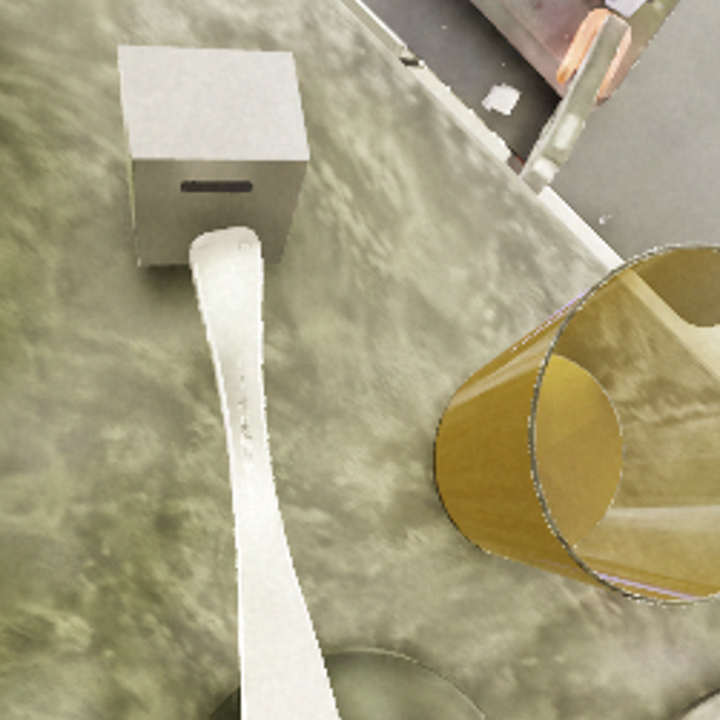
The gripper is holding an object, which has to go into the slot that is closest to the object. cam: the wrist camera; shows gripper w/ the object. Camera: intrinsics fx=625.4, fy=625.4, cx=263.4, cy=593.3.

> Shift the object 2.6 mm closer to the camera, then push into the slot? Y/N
No. Tilt the object's rear end 20 deg farther from the camera, pivoting on its leading end. Turn it 14 deg clockwise, as seen from its rear end. Then make that move, and slide it straight in.
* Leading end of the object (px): [222, 232]
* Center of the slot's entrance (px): [217, 186]
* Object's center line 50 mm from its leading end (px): [236, 342]
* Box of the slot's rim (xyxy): [180, 181, 253, 192]
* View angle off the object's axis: 31 deg
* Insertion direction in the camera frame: [-0.14, -0.98, 0.15]
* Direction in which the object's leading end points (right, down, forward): [-0.11, -0.87, 0.48]
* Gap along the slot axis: 13.5 mm
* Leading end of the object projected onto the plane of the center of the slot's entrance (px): [217, 193]
